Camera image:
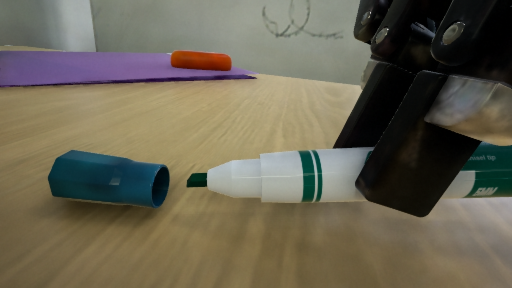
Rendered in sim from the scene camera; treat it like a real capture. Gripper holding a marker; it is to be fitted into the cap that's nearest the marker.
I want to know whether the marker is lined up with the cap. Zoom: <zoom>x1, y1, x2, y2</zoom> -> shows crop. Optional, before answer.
<zoom>130, 90, 300, 260</zoom>
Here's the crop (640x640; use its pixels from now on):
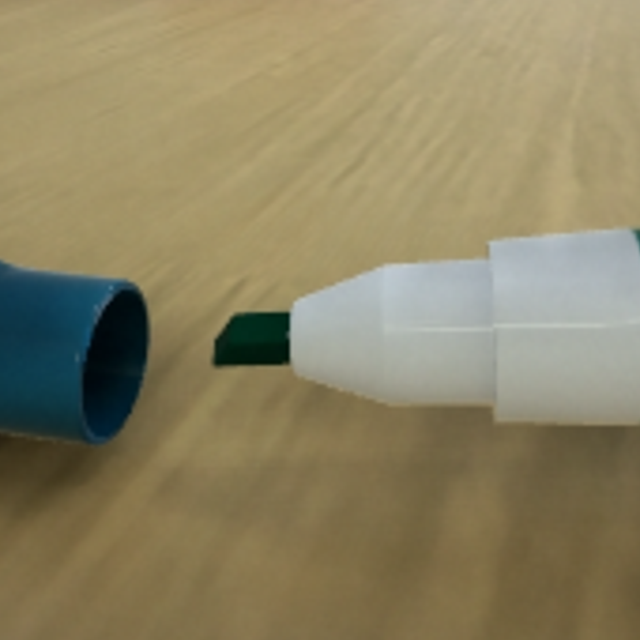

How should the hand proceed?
Swing the marker's tail end 9 degrees toward the bottom of the picture and 4 degrees to the near side, pivoting on its leading end. Shift the marker 2.4 mm toward the bottom of the picture. Then slide it straight in.
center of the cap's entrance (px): (116, 362)
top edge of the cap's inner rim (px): (130, 289)
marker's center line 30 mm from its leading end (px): (552, 332)
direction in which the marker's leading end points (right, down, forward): [-1.00, 0.03, -0.03]
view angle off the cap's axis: 67 degrees
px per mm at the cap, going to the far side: 4.6
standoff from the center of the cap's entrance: 8.4 mm
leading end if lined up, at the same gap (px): (209, 373)
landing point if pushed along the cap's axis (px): (116, 334)
